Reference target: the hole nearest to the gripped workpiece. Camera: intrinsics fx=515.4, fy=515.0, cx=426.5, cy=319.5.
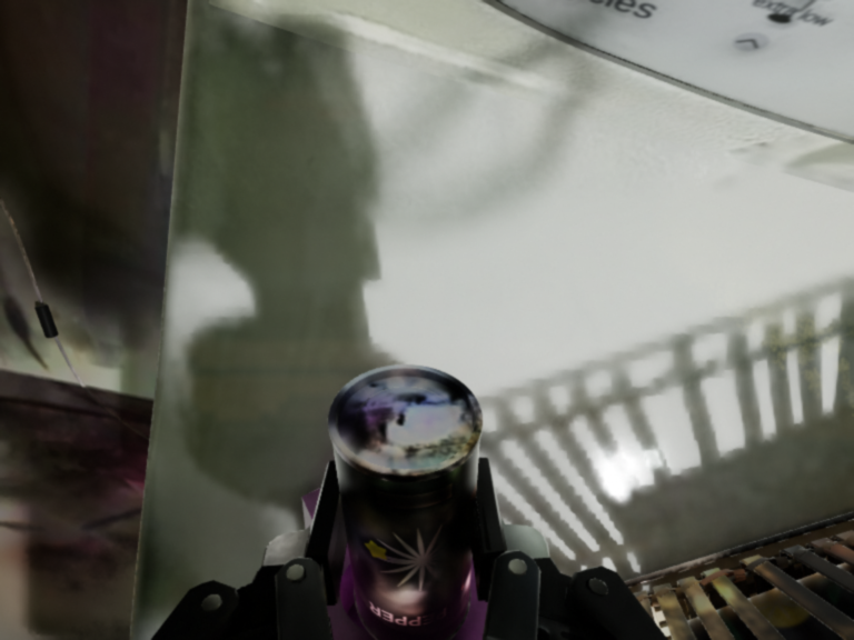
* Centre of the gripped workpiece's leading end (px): (412, 589)
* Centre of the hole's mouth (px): (396, 585)
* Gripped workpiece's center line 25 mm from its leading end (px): (410, 549)
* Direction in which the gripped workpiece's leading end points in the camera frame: [0.01, 0.83, 0.55]
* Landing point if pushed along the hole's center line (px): (412, 600)
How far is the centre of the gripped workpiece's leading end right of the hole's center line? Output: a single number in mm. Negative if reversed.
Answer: 6
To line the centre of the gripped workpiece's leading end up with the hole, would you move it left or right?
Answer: Left
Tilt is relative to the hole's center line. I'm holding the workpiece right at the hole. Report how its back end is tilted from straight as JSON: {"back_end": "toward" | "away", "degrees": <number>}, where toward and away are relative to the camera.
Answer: {"back_end": "toward", "degrees": 14}
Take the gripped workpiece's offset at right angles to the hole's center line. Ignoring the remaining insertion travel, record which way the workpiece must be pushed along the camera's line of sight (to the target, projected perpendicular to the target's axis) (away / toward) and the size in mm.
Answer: Away, 7 mm
